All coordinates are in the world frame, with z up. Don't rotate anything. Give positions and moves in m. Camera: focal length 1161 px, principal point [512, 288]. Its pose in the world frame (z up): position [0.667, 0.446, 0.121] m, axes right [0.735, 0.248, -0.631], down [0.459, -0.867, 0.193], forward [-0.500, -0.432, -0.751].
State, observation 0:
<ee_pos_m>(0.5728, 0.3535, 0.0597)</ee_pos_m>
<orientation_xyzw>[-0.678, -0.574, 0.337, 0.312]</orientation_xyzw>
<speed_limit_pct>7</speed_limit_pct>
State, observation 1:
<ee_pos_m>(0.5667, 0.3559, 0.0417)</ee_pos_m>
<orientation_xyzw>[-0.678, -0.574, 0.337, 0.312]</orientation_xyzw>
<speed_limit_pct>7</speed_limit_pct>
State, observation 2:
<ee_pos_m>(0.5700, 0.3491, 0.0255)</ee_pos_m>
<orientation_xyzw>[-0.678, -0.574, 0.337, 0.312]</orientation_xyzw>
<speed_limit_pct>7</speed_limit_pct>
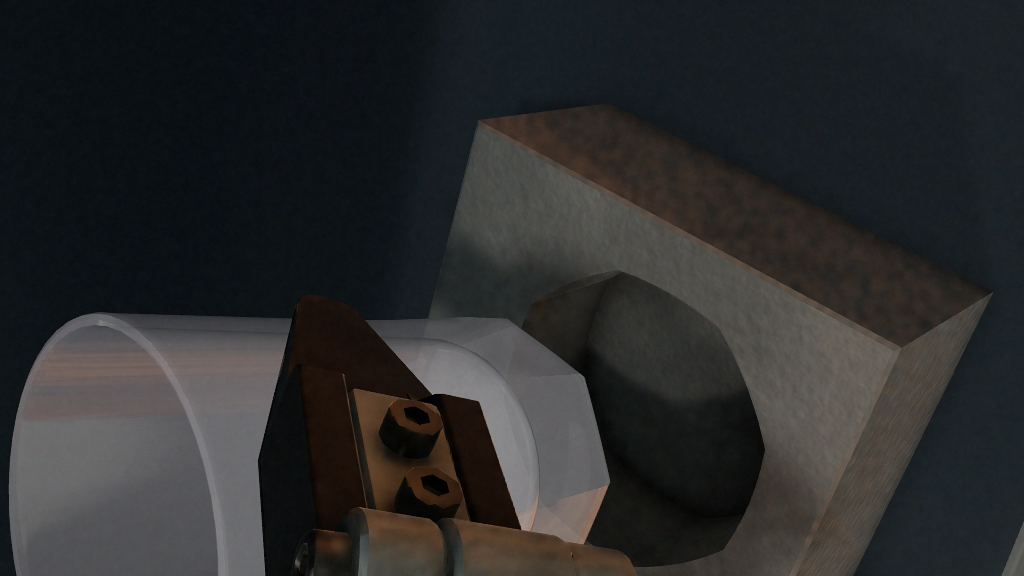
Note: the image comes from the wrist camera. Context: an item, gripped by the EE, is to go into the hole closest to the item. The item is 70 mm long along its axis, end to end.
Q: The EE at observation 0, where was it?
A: (0.5728, 0.3535, 0.0597)
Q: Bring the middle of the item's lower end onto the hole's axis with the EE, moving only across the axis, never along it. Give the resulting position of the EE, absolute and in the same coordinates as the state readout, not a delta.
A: (0.5851, 0.3636, 0.0255)
